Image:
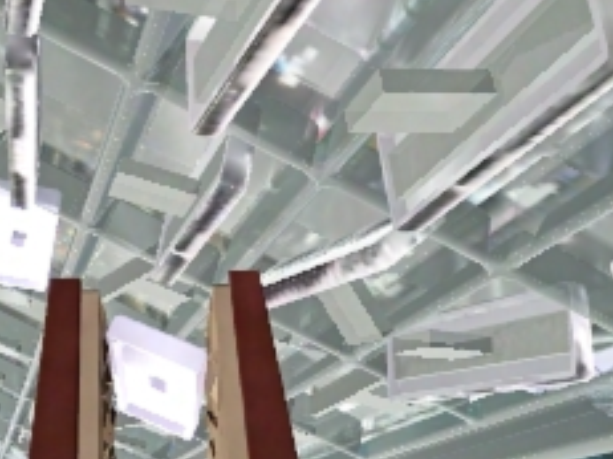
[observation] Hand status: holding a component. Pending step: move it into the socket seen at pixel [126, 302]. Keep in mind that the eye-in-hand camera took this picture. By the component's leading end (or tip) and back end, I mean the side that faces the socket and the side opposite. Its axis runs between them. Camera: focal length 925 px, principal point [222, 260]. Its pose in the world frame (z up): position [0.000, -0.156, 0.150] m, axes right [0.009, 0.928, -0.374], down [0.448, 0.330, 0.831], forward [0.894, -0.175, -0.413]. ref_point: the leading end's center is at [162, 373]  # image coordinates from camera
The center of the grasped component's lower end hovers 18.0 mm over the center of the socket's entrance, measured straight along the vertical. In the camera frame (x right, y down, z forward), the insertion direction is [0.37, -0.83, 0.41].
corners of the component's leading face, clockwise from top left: [115, 311], [210, 350], [199, 421], [126, 391]
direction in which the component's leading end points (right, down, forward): [0.38, -0.84, 0.38]
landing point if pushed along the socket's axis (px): [213, 262]
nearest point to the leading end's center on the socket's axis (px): [81, 395]
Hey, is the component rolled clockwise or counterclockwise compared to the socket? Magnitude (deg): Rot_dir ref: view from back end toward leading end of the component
counterclockwise, 12.3°
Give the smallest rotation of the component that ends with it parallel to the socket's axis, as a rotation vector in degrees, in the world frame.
[0, -2, 0]
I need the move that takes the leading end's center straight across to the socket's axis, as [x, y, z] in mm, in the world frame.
[28.1, -16.7, 0.0]
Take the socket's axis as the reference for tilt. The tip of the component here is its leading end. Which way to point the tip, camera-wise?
Away from the camera.
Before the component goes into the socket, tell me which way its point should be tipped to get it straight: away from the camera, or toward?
Away
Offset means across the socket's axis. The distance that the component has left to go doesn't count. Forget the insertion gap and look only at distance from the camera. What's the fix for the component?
Move it away from the camera.
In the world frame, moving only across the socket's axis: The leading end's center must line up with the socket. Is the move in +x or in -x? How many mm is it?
+x, 28 mm
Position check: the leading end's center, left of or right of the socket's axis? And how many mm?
right, 9 mm
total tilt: 1.8°
